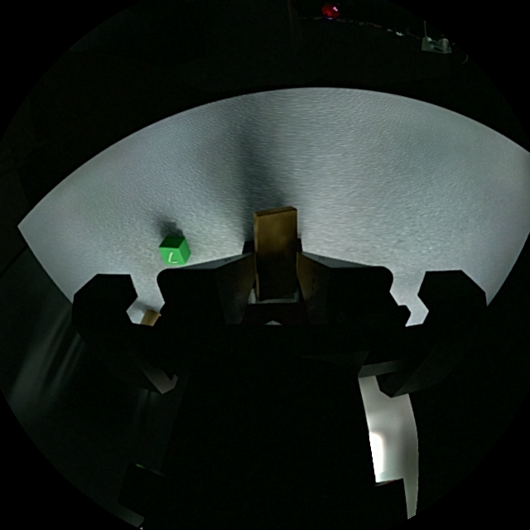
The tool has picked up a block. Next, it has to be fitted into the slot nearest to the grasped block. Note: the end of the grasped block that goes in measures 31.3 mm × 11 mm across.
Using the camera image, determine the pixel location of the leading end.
(276, 293)
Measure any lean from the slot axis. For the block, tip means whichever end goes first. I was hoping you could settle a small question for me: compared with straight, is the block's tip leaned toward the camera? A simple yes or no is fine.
Yes
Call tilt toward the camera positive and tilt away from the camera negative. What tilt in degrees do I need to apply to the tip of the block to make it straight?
-12°
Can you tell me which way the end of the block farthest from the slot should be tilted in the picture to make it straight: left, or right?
Left
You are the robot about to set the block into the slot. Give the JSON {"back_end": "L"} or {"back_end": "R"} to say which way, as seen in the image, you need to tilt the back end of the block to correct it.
{"back_end": "L"}
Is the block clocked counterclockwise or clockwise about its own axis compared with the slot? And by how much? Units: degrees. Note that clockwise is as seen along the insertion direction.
20° counterclockwise
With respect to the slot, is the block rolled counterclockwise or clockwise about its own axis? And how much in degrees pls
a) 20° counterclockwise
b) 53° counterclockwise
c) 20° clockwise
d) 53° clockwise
a
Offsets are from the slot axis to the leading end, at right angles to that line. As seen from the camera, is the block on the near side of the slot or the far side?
near
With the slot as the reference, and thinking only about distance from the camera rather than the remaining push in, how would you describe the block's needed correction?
Further from the camera
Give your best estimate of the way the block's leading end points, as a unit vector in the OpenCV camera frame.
[0.08, 0.87, 0.48]
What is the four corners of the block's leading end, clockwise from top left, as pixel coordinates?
(256, 294), (291, 285), (296, 293), (259, 302)
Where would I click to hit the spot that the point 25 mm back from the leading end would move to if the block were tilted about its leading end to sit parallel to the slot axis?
(274, 271)
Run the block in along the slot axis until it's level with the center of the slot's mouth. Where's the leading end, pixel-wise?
(276, 297)
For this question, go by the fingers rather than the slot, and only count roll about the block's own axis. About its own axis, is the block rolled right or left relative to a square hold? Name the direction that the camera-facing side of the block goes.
Right
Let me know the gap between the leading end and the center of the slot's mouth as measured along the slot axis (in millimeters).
5
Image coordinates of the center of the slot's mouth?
(273, 295)
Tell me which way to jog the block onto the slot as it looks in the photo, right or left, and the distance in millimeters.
Left, 3 millimeters
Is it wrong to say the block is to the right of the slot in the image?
No
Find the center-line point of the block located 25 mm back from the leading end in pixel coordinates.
(274, 266)
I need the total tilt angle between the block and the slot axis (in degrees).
12
